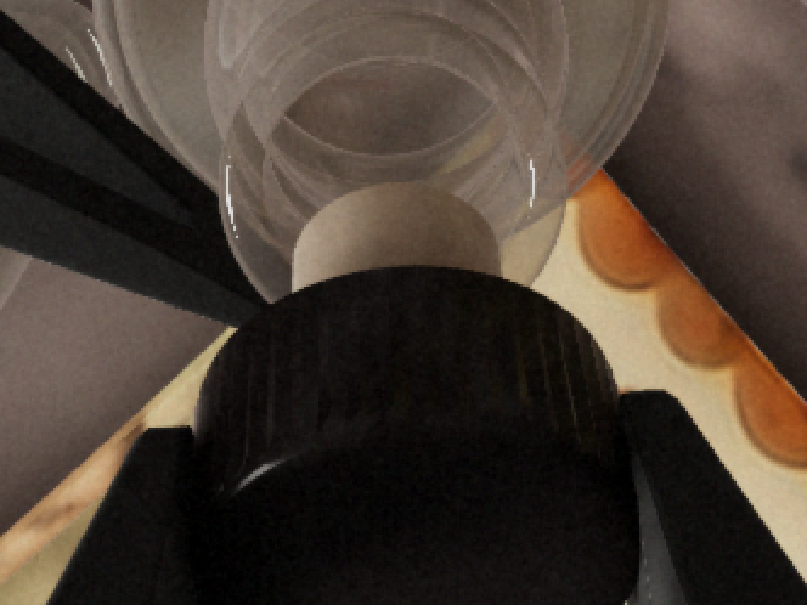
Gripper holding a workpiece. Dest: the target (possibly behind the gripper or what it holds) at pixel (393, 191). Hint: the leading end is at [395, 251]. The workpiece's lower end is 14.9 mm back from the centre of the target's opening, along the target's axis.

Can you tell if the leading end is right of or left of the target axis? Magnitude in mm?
left, 0.1 mm
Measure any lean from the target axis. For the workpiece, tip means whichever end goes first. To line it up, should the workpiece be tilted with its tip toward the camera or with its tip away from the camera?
Tilt it 24.2° with its tip away from the camera.
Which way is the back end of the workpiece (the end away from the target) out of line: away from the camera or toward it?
Away from the camera
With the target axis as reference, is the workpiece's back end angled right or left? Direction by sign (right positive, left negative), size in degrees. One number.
0.9
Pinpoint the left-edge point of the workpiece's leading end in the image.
[293, 257]
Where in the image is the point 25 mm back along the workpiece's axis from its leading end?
[415, 541]
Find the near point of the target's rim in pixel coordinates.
[386, 59]
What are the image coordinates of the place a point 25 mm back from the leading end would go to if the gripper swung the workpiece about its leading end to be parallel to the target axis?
[402, 403]
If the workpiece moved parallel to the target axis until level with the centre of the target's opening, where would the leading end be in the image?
[392, 189]
